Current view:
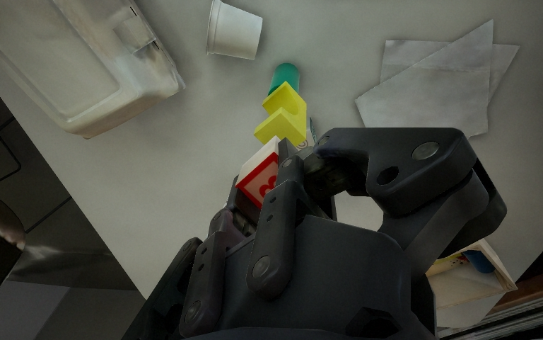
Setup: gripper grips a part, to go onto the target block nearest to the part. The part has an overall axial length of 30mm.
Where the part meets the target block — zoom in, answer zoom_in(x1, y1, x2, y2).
zoom_in(200, 50, 380, 230)
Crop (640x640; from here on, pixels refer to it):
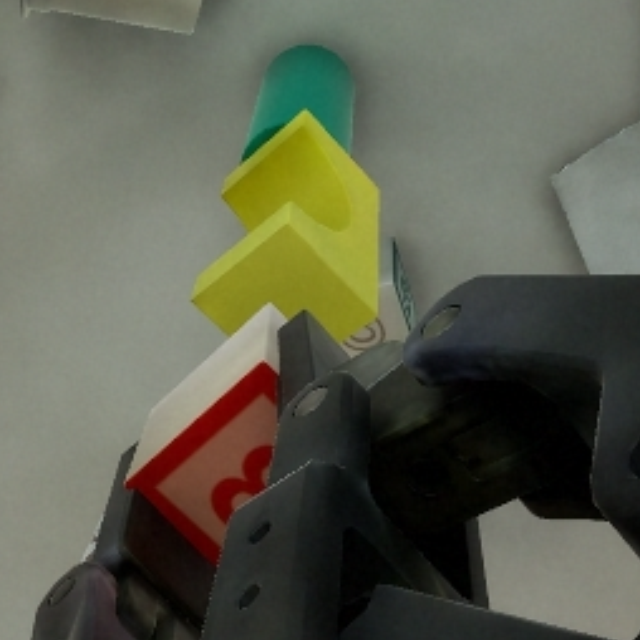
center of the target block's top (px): (283, 308)
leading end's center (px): (266, 414)
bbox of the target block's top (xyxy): [188, 221, 380, 386]
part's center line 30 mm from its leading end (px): (260, 491)
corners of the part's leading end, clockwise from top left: (149, 410), (269, 300), (385, 418), (264, 518)
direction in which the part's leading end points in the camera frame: [0.04, -0.40, 0.92]
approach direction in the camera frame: [0.10, -0.62, 0.77]
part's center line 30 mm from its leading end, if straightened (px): (249, 532)
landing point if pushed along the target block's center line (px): (283, 300)
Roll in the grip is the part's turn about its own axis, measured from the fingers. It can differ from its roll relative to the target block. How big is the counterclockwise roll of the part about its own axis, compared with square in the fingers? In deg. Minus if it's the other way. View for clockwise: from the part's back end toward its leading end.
2.9
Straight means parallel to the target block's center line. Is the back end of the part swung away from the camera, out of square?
No
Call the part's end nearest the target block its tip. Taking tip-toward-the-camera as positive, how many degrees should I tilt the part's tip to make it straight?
15.6 degrees
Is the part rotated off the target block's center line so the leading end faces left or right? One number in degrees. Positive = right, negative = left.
-1.4
